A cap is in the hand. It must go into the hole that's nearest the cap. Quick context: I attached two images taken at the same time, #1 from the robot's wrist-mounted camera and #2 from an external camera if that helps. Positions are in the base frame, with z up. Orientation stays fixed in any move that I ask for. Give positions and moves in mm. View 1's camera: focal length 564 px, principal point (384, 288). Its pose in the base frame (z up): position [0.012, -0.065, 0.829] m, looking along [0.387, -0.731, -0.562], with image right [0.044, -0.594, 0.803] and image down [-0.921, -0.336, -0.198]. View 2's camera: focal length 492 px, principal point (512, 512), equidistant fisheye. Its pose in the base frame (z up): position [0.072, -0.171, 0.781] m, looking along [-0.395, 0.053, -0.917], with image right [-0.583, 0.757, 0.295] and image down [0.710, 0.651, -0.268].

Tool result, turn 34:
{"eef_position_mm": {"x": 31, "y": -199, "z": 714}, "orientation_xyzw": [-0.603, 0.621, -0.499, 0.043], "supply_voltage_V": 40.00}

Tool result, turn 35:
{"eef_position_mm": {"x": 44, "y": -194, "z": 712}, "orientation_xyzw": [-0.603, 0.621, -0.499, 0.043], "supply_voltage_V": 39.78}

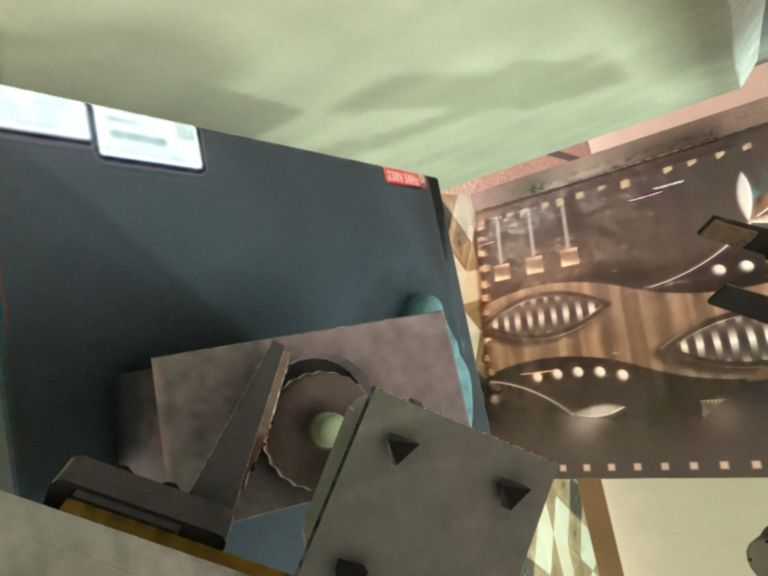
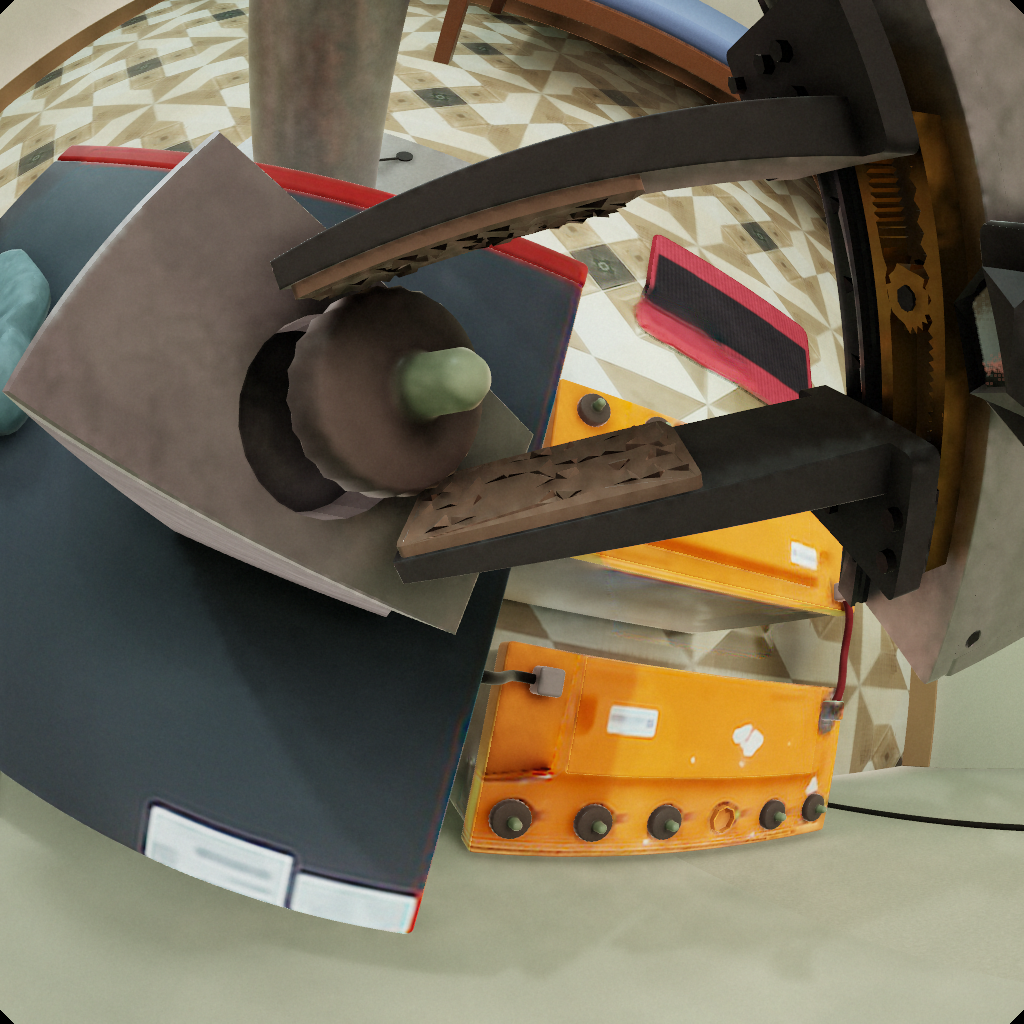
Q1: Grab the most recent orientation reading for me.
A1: [-0.603, 0.621, -0.499, 0.043]
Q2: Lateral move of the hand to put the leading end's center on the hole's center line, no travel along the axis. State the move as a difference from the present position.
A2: {"x": 7, "y": 0, "z": 1}
